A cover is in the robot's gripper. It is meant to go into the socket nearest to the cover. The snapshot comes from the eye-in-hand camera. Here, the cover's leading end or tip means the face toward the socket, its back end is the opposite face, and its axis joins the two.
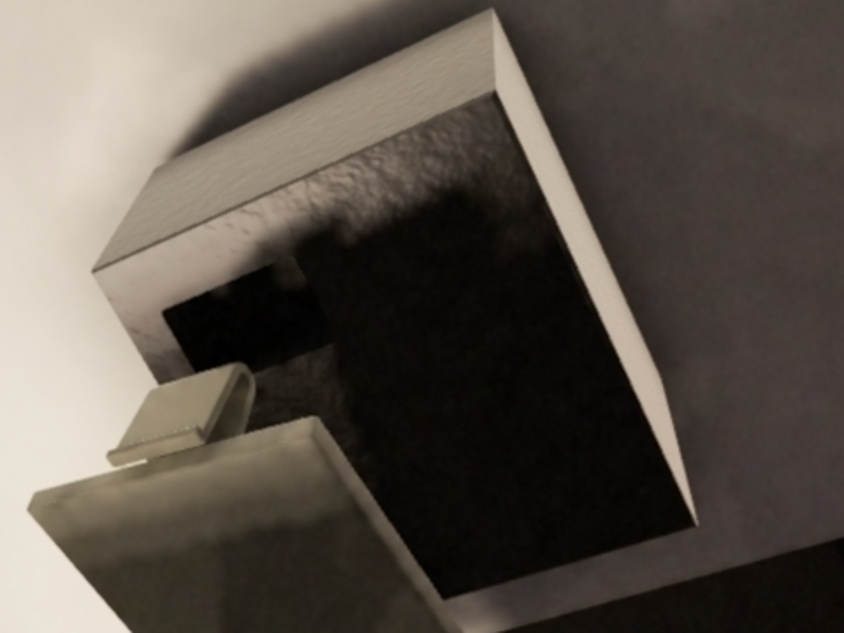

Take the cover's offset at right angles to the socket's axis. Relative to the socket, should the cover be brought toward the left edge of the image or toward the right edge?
It should be brought toward the right edge.

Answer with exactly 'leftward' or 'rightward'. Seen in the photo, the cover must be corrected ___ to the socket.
rightward

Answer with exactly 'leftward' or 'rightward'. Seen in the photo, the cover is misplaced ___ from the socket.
leftward

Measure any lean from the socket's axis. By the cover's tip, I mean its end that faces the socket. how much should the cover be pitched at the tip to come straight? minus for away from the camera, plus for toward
-13.7°

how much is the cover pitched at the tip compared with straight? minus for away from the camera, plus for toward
+13.7°
